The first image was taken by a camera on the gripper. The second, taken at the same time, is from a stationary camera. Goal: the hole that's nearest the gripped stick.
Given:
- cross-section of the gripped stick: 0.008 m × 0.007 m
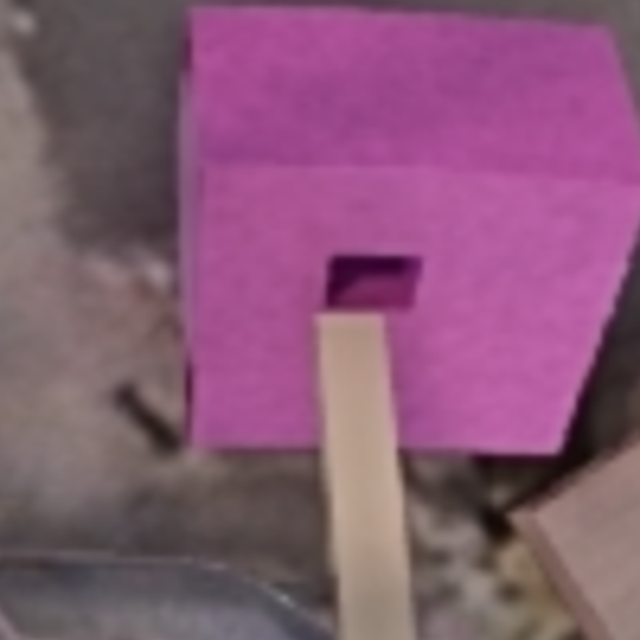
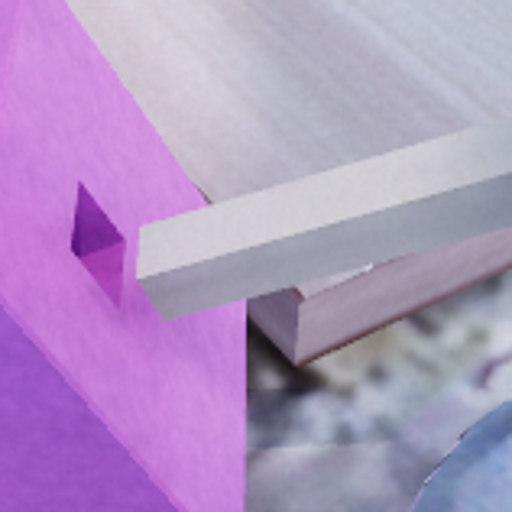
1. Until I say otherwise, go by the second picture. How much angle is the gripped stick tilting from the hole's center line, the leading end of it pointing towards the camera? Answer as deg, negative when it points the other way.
4
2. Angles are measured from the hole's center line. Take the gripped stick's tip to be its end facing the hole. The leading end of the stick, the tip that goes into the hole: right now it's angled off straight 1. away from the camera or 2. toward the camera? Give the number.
2
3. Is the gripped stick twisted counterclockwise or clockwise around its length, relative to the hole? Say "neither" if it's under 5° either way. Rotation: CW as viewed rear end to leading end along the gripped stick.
neither
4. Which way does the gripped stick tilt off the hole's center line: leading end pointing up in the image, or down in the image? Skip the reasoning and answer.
up
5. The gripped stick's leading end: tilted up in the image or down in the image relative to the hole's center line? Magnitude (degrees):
4° up
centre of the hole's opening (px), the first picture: [372, 282]
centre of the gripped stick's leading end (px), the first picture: [346, 329]
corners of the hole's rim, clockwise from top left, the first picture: [330, 253], [423, 256], [412, 310], [323, 308]
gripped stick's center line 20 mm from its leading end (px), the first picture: [359, 466]
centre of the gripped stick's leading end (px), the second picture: [151, 274]
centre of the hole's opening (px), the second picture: [99, 244]
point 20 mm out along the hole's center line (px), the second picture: [264, 181]
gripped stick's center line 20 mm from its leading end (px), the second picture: [327, 223]
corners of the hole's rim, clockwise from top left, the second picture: [79, 179], [125, 240], [119, 310], [70, 249]
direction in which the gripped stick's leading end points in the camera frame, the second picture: [-0.91, 0.26, 0.33]
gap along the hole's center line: 4.5 mm
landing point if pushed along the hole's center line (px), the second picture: [115, 287]
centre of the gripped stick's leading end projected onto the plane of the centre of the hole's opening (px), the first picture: [343, 302]
